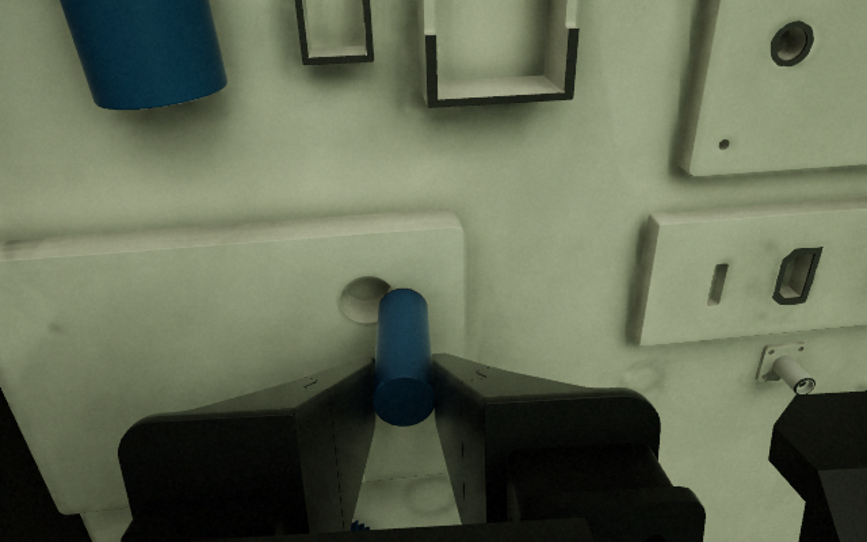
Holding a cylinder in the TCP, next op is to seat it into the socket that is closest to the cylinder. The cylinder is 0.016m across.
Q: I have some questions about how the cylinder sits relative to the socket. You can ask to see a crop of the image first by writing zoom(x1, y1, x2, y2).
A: zoom(270, 240, 470, 440)
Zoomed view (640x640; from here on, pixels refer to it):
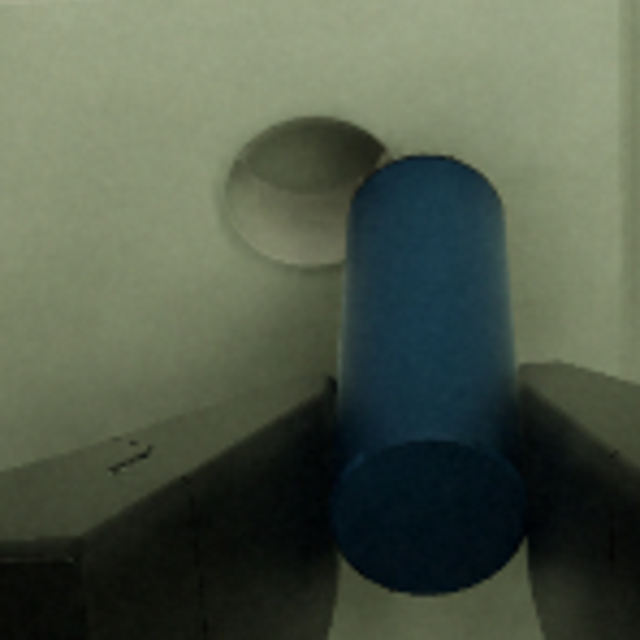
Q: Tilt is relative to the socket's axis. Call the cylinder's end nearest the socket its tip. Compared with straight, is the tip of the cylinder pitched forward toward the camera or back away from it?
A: The tip is pitched back away from the camera.
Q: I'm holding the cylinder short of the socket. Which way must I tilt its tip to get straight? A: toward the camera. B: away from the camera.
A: A
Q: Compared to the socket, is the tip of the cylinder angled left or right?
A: Right.
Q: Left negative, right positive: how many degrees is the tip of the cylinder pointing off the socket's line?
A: 4°
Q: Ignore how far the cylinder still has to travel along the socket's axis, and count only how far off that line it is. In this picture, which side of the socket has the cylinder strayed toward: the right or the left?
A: It has strayed toward the right.
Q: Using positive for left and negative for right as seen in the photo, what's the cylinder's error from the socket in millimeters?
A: -10.9 mm
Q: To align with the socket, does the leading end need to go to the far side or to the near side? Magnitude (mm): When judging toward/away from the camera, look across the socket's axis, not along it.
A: 4.0 mm to the near side
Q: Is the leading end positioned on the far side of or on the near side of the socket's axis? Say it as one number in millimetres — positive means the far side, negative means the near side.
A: 4.0
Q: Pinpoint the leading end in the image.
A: [426, 222]
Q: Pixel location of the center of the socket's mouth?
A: [313, 193]
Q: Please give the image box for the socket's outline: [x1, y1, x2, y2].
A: [227, 118, 400, 264]
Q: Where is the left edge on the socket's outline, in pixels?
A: [227, 201]
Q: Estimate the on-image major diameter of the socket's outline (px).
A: 173
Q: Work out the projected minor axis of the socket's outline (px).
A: 146
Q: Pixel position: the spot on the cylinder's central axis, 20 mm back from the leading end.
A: [427, 325]
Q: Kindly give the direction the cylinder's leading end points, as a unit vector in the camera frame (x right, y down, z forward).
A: [-0.05, -0.42, 0.91]
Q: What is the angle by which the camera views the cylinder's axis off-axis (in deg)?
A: 28
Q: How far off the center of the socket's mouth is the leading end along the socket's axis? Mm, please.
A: 1.3 mm
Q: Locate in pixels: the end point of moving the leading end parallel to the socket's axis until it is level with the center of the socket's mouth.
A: [425, 215]
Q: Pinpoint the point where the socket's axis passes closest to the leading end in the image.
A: [314, 199]
